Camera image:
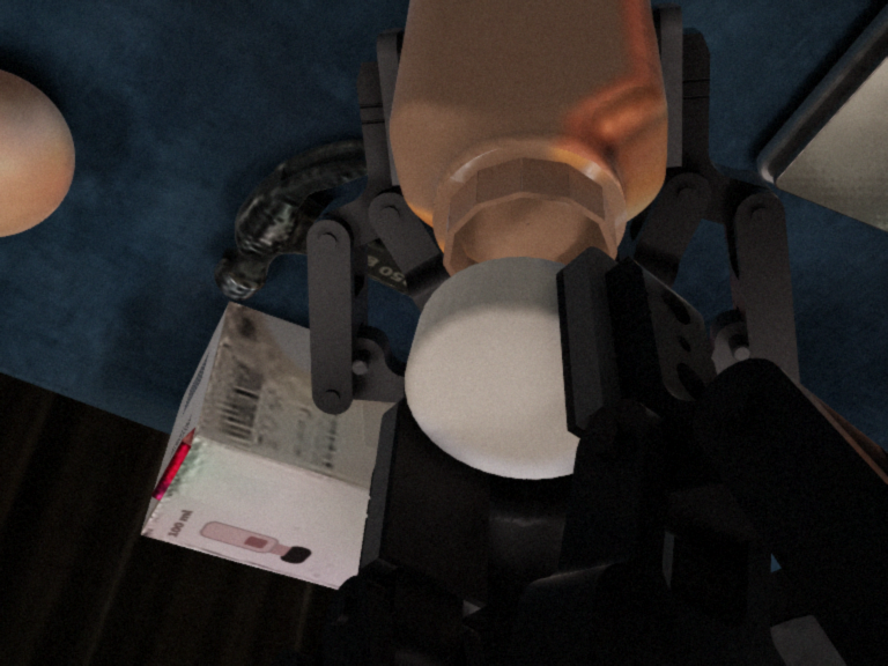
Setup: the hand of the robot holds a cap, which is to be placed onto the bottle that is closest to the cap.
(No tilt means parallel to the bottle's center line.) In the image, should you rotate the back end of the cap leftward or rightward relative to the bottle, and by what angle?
Rightward, 4.3°
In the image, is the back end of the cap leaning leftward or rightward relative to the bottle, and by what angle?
Leftward, 4.3°
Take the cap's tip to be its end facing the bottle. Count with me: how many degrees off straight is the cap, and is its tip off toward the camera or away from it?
10.7 degrees, away from the camera.
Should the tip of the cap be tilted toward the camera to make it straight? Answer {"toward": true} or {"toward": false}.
{"toward": true}
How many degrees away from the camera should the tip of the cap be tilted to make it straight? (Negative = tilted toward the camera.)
-10.7°
